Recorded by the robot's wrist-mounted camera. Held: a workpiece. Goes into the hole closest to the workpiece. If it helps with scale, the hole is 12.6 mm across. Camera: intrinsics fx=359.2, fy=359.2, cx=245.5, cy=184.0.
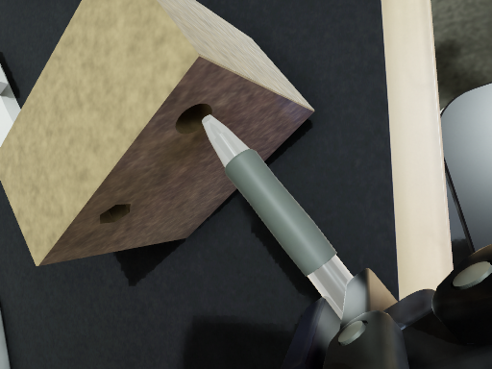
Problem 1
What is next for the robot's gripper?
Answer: Tilt the workpiece's back end 6 deg nearer to the camera, pivoting on its leading end. Shift the workpiece 3.2 mm to the left and 3.2 mm nearer to the camera. Then slide it straight in.
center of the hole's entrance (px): [194, 119]
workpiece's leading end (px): [206, 118]
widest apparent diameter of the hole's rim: 42 px
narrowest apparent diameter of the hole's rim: 23 px
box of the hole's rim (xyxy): [175, 103, 212, 134]
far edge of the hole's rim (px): [200, 128]
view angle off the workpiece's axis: 64 deg
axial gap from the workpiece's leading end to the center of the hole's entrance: 0.5 mm
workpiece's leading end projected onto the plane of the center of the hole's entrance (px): [205, 117]
